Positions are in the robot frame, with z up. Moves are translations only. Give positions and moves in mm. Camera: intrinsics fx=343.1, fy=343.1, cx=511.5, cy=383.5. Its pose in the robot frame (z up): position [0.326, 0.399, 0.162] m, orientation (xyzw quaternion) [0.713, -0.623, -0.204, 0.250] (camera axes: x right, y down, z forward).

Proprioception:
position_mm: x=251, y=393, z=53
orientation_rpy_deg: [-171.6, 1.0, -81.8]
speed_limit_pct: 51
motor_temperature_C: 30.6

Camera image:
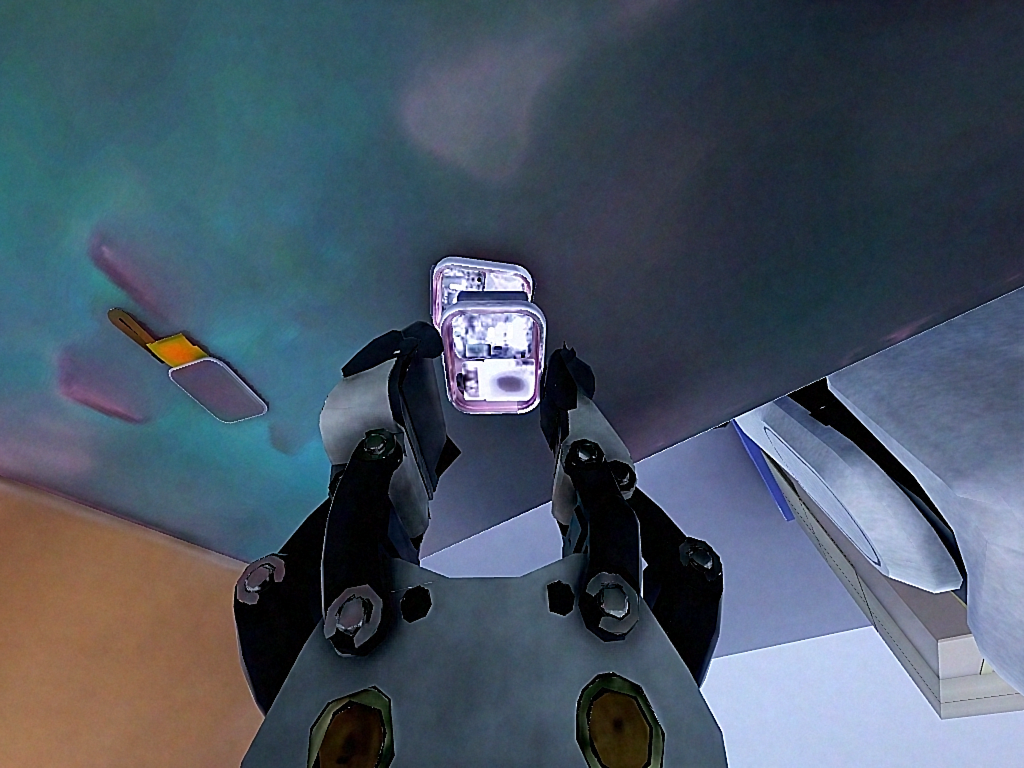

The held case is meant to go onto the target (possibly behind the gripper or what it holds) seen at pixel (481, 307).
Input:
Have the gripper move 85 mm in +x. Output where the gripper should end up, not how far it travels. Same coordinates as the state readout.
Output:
x=336, y=393, z=53
